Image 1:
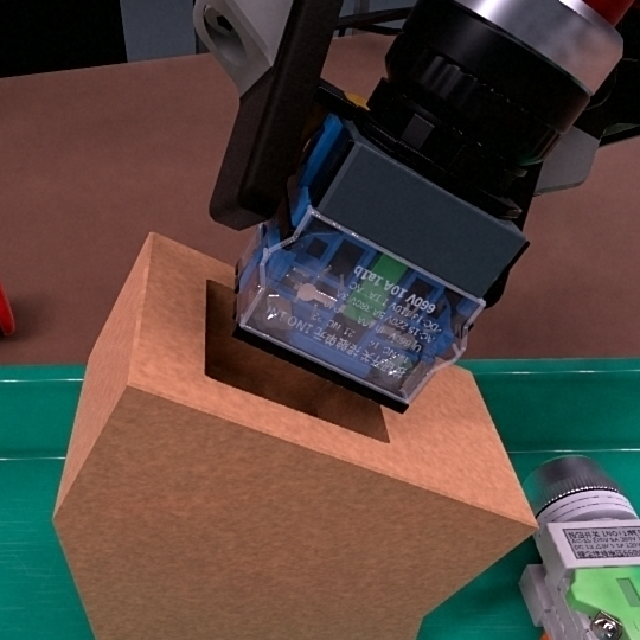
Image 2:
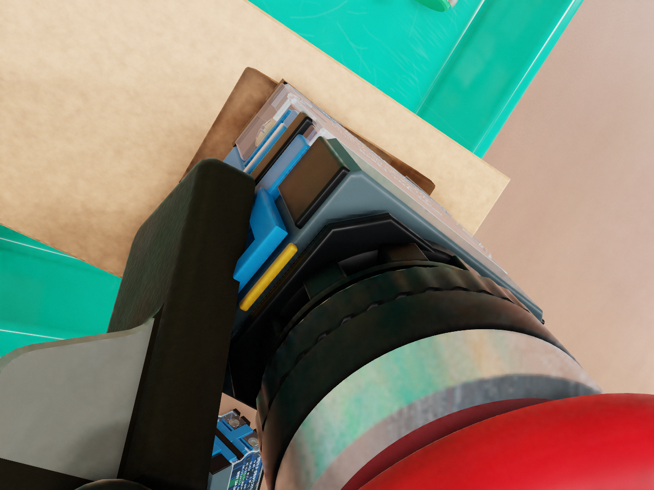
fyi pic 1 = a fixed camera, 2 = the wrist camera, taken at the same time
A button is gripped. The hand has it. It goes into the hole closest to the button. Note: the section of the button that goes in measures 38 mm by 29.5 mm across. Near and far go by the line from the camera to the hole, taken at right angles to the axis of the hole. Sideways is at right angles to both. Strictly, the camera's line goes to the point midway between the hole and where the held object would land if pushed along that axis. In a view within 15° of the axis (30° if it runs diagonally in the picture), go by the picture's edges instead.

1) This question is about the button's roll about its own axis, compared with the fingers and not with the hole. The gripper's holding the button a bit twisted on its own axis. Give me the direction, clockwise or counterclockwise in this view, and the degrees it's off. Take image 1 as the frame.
Clockwise, 7.5°

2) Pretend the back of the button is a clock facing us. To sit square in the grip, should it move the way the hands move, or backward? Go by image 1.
It should move backward, 7.5°.

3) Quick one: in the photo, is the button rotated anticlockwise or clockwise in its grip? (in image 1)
It's rotated clockwise in its grip.

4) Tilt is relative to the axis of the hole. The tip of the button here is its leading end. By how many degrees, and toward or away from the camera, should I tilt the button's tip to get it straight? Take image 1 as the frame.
5.7 degrees, away from the camera.

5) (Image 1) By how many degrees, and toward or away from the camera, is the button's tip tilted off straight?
5.7 degrees, toward the camera.

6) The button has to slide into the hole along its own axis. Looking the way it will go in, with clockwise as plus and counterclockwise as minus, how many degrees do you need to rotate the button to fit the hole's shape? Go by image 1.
-6.1°

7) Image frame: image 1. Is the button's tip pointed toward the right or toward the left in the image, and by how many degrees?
Toward the right, 2.9°
